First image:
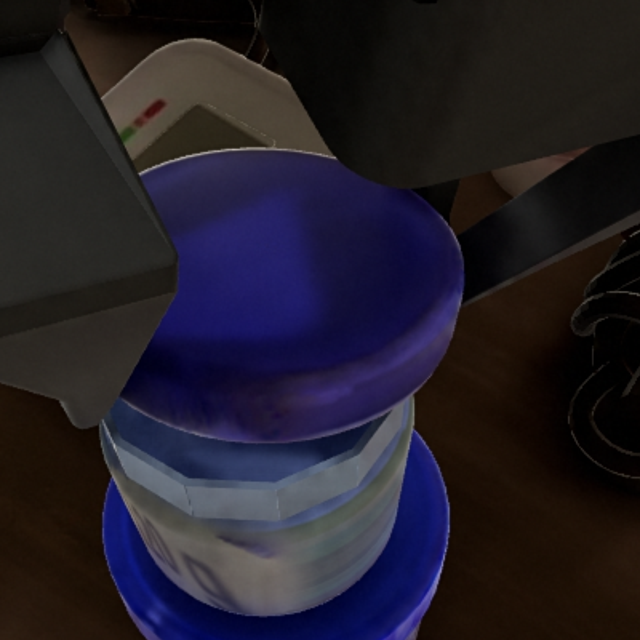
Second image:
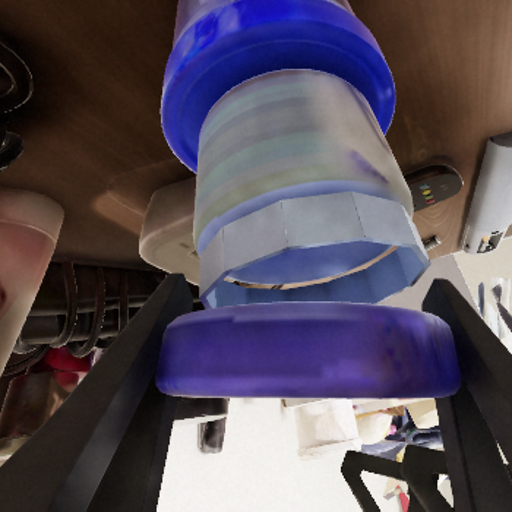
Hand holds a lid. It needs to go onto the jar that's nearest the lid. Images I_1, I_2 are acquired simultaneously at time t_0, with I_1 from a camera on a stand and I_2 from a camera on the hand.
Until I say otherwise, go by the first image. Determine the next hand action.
Tilt the lid's back end 6° left and 10° to the near side, pivoting on its leading end. Move the lid 3.0 mm left and 1.2 mm to the near side. Then push it straight on.
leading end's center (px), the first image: [262, 317]
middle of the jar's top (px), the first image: [247, 351]
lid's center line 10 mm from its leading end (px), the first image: [264, 264]
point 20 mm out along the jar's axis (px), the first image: [236, 263]
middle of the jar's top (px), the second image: [316, 291]
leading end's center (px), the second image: [308, 321]
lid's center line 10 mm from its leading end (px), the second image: [308, 374]
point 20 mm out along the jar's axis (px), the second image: [335, 391]
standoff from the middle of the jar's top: 6.4 mm
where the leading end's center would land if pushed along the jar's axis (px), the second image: [303, 293]
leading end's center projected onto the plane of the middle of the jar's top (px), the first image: [264, 343]
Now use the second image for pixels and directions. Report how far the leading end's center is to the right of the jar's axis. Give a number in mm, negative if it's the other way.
-3.2
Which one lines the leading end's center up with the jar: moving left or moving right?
right
